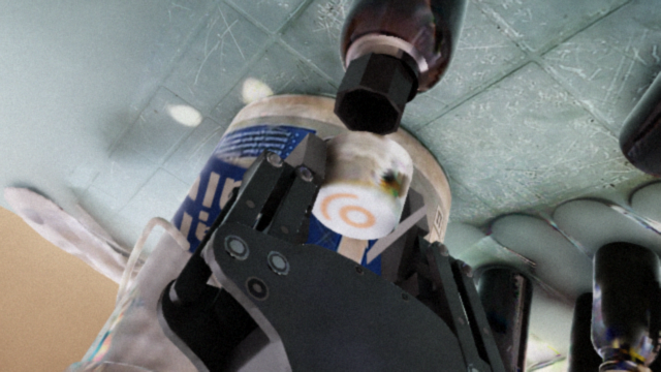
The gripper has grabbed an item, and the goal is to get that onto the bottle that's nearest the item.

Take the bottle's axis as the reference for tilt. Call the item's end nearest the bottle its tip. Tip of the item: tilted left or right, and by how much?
Left by 2°
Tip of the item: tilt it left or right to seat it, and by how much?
Right by 2°
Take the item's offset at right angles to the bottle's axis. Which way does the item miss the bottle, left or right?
right
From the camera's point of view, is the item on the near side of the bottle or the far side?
The near side.
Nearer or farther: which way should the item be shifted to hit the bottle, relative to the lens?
Farther
